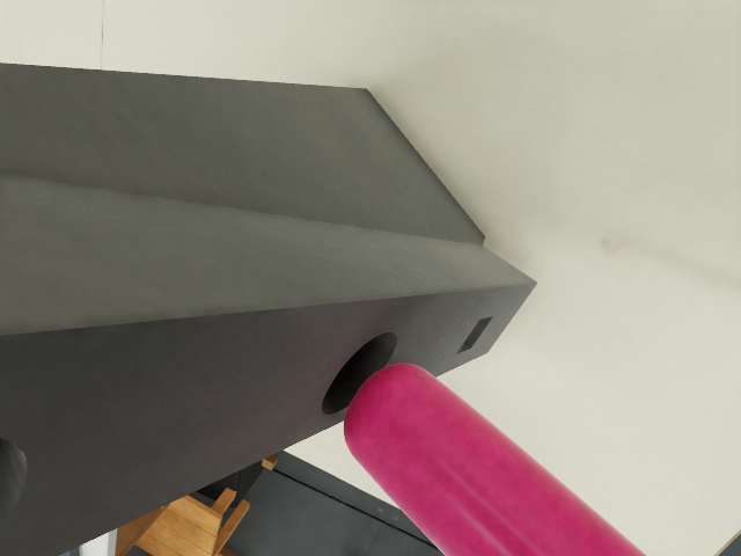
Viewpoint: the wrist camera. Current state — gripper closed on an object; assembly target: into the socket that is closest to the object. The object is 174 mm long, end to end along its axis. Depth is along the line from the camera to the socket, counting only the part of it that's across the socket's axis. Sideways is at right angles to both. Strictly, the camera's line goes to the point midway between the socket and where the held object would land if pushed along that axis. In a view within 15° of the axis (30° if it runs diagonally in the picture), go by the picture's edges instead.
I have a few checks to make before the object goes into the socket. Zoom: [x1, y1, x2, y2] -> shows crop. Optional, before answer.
[170, 156, 570, 556]
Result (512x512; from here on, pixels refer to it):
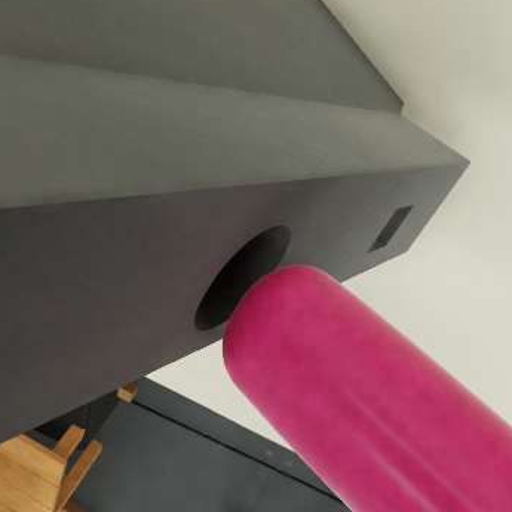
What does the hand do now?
Move the object 2 mm up in the image and 5 mm farther from the camera. Then slide it straight in.
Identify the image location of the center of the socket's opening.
(244, 278)
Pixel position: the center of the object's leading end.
(248, 296)
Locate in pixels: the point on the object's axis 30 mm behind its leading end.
(406, 444)
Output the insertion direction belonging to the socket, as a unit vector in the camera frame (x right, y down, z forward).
[-0.70, -0.57, 0.43]
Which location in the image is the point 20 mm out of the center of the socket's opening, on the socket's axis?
(335, 365)
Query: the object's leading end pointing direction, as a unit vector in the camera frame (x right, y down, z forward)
[-0.71, -0.56, 0.42]
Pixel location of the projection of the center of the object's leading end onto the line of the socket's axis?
(262, 295)
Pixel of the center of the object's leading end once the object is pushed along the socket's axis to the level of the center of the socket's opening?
(229, 278)
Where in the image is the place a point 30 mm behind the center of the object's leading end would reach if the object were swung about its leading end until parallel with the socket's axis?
(403, 447)
